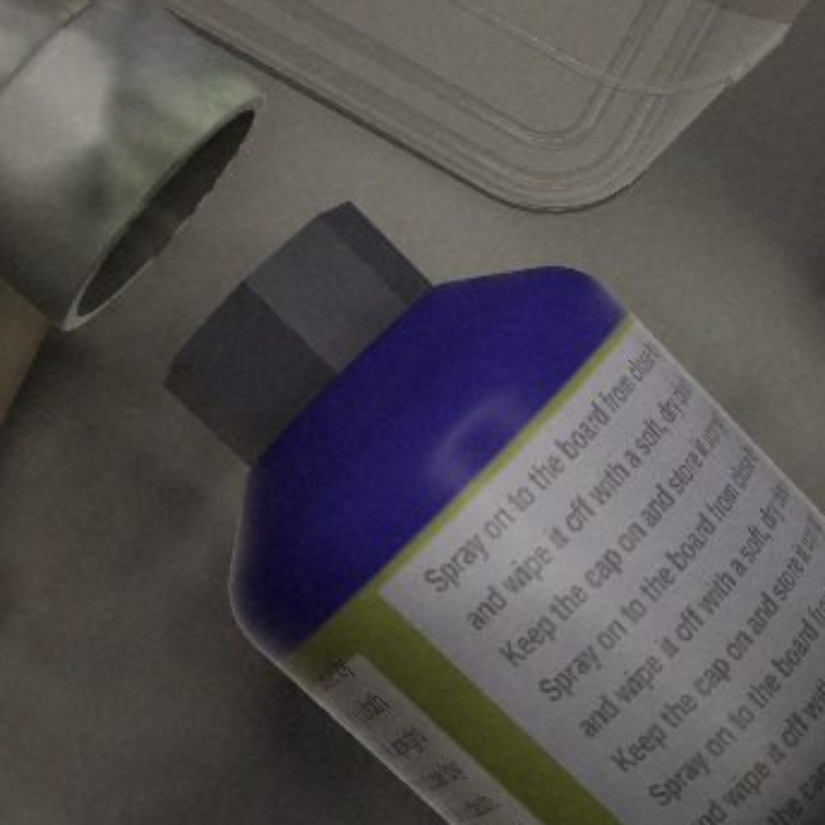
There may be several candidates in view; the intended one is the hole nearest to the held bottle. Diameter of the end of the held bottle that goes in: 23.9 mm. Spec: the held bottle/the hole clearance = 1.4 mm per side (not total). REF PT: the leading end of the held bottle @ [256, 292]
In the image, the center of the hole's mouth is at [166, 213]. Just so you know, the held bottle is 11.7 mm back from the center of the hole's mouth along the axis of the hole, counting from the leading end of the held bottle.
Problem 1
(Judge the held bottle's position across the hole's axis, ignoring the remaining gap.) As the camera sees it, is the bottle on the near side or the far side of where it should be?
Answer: the near side

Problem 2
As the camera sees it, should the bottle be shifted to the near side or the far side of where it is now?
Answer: the far side

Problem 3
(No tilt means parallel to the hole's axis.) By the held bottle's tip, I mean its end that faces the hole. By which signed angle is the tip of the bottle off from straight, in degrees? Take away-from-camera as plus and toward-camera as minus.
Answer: +3.7°

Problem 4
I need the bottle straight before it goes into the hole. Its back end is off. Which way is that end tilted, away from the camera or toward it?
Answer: Toward the camera.

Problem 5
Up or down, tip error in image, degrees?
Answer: Up 4.9°

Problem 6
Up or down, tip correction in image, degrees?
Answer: Down 4.9°

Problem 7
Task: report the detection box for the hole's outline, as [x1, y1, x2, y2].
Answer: [76, 108, 254, 316]

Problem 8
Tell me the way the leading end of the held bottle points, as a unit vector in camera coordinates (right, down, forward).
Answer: [-0.69, -0.69, -0.21]

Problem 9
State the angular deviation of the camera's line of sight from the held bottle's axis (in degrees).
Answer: 83.0 degrees

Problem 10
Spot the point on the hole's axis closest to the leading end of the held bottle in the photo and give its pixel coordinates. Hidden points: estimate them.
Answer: [261, 292]

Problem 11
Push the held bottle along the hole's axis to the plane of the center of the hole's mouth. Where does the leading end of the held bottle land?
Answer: [158, 210]

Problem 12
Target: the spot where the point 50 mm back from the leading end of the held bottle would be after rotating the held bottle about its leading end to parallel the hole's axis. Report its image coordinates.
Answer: [634, 607]
